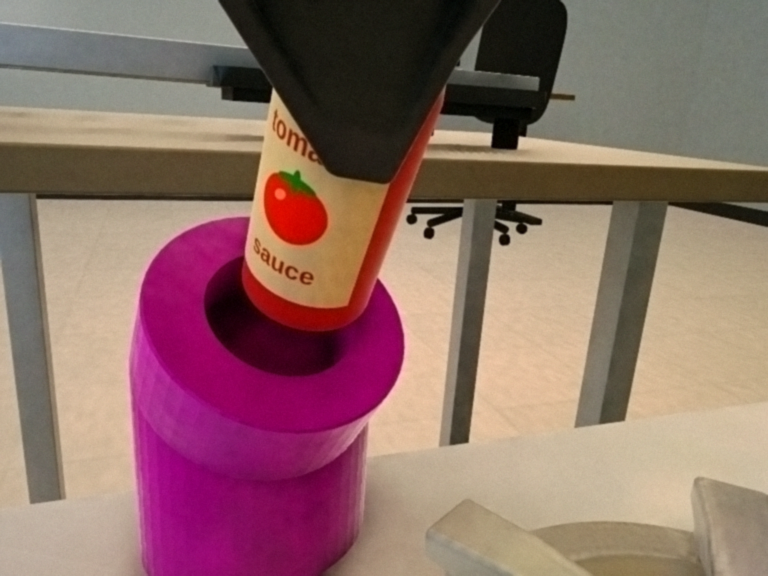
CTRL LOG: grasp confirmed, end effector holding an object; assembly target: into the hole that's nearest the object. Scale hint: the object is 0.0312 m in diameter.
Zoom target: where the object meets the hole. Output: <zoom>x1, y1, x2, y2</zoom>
<zoom>90, 110, 390, 410</zoom>
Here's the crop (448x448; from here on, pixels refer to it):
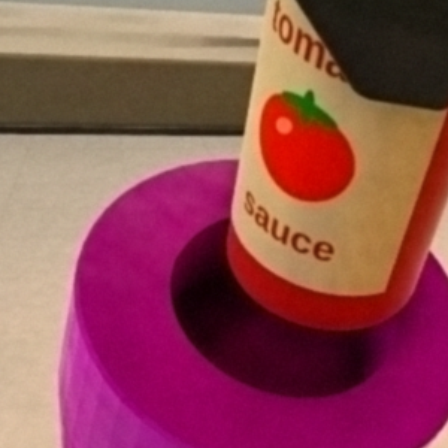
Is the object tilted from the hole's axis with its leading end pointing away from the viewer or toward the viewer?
toward
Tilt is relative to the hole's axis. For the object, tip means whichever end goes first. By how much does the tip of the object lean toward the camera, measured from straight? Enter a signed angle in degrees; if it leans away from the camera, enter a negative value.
2.5°
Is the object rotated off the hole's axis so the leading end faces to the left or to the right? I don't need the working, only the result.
right
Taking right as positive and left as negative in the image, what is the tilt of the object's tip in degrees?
7.0°
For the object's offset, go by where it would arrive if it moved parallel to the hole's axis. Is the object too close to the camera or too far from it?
Too far
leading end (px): (322, 263)
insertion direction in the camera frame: [-0.38, 0.63, 0.67]
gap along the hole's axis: 2.3 mm
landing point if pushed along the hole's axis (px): (318, 272)
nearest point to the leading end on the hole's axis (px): (292, 289)
